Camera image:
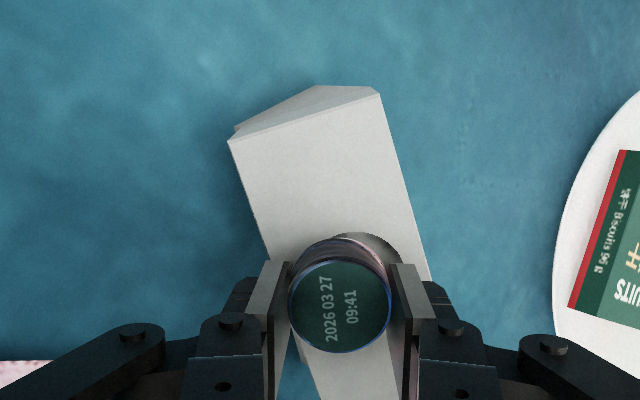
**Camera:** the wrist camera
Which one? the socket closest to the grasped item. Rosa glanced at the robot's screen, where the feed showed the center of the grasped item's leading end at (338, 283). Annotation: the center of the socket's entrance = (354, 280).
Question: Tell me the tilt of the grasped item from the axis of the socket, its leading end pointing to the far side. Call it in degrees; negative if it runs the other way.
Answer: 0

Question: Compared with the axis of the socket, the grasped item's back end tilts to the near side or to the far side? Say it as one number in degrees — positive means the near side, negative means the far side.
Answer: 0

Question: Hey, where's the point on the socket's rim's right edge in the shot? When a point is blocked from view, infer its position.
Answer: (405, 275)

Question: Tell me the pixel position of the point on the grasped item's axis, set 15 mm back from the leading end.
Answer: (339, 307)

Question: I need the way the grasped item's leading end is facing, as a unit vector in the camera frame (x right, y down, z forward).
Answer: [0.00, -0.27, 0.96]

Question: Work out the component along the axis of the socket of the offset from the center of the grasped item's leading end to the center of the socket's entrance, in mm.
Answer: 1.2 mm

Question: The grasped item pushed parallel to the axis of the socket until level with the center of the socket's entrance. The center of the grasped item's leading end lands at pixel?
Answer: (338, 282)

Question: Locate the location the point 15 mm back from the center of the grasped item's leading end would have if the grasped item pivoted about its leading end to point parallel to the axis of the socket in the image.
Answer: (339, 306)
